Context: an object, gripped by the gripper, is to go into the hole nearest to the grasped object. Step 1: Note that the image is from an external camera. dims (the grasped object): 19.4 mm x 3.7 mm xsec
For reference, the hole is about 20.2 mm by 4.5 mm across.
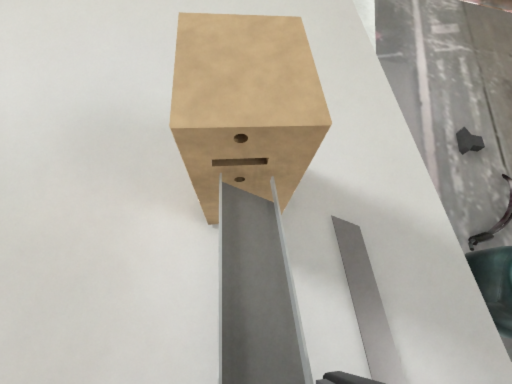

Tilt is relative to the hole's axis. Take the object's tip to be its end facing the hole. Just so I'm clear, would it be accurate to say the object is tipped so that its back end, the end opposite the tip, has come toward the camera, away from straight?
Yes
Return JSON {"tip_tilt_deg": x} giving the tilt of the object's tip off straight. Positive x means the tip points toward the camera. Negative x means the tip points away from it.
{"tip_tilt_deg": -14}
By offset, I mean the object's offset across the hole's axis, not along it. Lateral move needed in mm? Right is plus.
-2 mm
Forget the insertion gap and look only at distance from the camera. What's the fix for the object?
Move it toward the camera.
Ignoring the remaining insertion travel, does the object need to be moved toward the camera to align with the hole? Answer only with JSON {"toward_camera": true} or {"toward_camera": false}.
{"toward_camera": true}
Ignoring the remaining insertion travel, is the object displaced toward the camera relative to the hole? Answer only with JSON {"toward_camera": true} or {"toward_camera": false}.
{"toward_camera": false}
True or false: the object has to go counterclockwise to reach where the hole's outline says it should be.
True.
